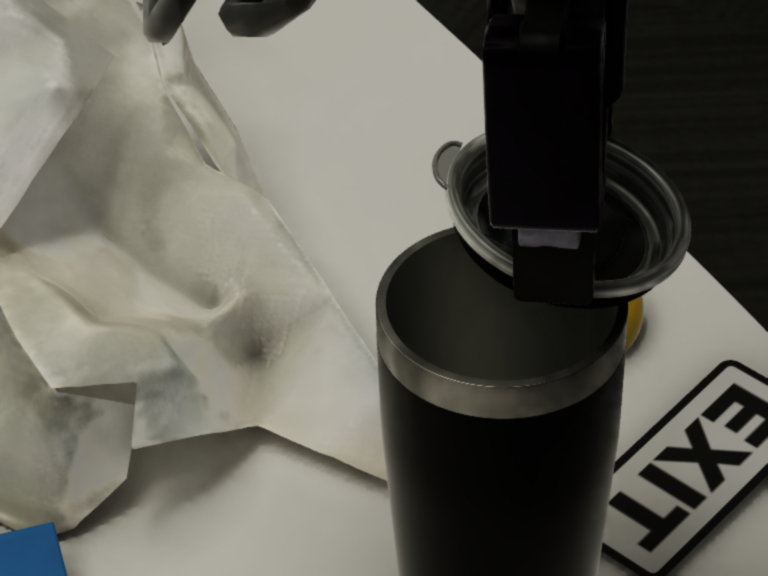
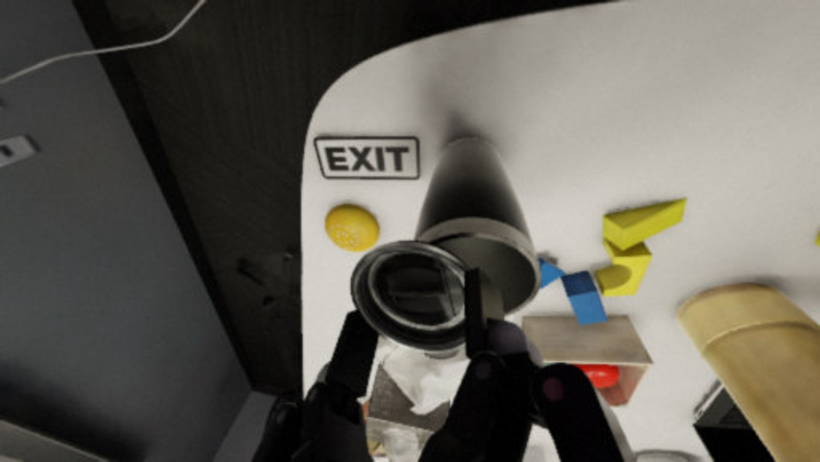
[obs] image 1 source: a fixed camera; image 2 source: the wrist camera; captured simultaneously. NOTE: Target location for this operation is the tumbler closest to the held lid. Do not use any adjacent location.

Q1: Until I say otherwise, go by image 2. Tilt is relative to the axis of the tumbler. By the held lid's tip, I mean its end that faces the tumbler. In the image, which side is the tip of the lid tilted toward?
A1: Right
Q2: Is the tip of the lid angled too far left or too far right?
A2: Too far right
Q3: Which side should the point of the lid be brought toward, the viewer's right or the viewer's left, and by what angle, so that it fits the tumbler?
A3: The viewer's left, 6°
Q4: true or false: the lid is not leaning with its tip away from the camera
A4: false
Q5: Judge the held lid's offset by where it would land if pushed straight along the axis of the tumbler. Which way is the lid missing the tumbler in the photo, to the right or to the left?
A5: It's missing it to the left.
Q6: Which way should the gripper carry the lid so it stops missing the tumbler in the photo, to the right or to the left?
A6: It should carry it to the right.
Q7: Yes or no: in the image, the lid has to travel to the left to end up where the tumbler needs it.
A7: No
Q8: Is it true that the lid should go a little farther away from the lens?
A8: No
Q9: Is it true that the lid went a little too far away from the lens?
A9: Yes
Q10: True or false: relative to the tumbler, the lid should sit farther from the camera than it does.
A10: False
